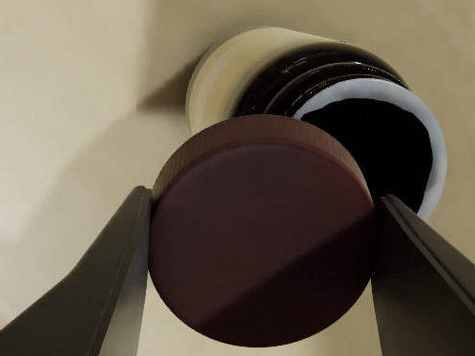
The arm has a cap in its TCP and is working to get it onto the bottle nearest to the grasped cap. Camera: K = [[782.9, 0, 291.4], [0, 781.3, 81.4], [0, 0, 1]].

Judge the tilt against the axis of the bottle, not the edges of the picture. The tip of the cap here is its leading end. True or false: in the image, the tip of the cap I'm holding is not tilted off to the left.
True
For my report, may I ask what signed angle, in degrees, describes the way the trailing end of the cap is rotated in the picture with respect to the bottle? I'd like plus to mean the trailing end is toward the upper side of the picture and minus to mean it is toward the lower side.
-10°
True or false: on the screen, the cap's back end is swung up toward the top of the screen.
False
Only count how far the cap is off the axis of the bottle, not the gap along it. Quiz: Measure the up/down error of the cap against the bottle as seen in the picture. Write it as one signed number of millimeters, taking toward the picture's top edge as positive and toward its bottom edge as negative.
-6 mm
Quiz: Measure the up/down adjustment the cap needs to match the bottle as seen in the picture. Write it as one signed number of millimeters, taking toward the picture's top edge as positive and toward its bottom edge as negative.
+6 mm
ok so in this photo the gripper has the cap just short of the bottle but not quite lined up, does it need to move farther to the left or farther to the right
farther to the right
